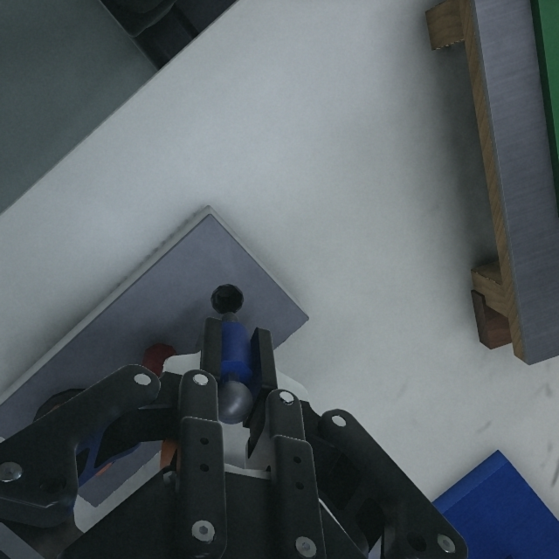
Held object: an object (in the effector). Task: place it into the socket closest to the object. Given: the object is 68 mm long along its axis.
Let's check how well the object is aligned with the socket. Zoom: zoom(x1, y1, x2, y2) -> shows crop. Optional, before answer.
zoom(160, 260, 260, 360)
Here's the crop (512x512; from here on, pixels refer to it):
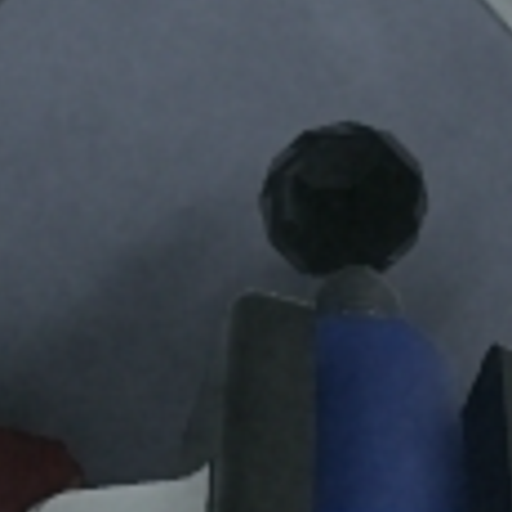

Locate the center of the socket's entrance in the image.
(344, 203)

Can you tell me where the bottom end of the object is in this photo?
(355, 287)

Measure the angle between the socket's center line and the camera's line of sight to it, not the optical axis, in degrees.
18°

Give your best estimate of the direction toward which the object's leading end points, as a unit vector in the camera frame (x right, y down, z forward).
[-0.10, -0.45, 0.89]

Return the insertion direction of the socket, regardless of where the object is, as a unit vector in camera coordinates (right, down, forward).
[-0.15, -0.27, 0.95]

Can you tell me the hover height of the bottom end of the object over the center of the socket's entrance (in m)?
0.007 m

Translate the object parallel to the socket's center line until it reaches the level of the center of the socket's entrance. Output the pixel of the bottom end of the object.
(351, 263)

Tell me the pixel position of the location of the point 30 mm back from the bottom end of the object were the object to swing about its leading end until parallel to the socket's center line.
(378, 415)

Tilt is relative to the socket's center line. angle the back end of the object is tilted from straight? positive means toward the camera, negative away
-11°

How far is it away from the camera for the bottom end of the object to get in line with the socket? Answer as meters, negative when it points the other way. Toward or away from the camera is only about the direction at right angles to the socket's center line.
-0.006

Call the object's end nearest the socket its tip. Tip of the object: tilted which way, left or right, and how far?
4° to the right

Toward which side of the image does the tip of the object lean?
Right

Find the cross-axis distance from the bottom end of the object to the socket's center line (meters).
0.006 m
